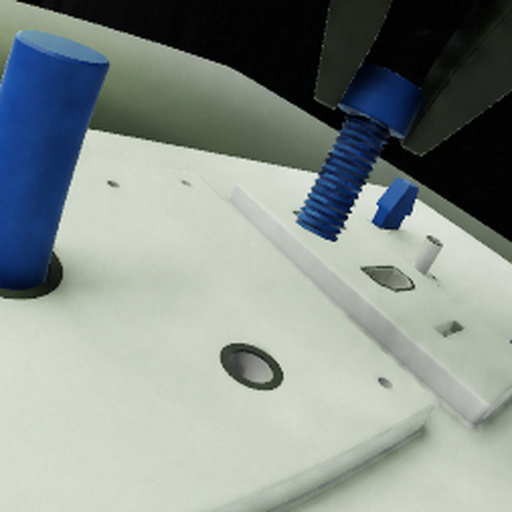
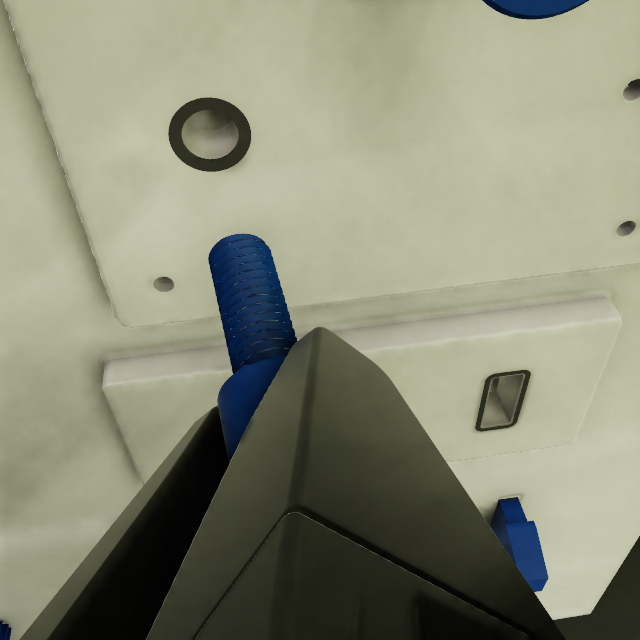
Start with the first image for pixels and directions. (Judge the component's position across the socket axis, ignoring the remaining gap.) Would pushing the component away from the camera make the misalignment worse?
Yes

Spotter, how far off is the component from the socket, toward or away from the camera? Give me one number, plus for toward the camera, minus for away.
-3.1 mm

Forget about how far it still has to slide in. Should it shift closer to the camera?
Yes

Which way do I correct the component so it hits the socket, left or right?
right

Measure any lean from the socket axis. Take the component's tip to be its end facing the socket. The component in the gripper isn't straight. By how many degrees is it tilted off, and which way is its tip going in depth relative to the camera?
11°, tip toward the camera

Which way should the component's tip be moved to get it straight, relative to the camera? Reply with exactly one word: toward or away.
away
